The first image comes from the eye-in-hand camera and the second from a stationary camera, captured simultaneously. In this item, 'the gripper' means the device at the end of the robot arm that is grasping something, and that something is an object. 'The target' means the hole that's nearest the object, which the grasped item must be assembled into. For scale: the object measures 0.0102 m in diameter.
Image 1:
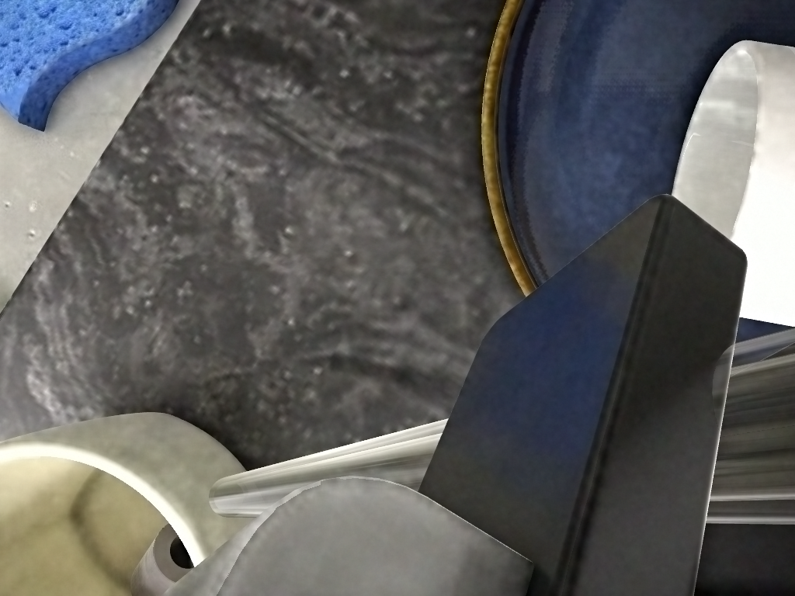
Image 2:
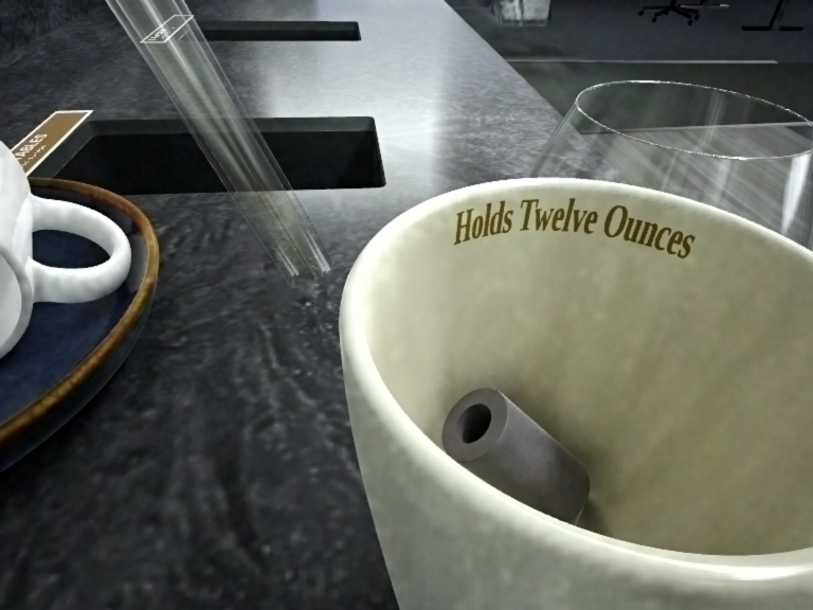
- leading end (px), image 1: (228, 496)
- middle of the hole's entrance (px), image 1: (188, 550)
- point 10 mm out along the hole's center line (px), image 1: (195, 541)
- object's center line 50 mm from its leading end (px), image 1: (266, 492)
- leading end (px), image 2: (311, 273)
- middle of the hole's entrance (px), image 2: (473, 423)
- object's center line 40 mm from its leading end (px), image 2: (191, 75)
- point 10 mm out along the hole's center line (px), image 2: (449, 404)
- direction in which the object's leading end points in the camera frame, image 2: [0.41, 0.78, 0.47]
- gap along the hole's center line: 5.96 cm
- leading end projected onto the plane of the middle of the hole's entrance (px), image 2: (486, 416)
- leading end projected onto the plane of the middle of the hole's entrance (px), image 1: (178, 560)
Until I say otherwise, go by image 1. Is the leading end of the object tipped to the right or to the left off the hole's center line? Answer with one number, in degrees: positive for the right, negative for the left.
+3
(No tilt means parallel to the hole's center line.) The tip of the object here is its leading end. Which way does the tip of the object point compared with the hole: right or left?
Right
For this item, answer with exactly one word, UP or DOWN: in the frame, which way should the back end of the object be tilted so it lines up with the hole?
UP
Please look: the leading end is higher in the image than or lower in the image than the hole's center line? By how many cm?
lower, 0.35 cm
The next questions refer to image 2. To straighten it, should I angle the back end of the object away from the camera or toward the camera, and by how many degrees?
Away from the camera, 4 degrees
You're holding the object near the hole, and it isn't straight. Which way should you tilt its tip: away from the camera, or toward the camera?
toward
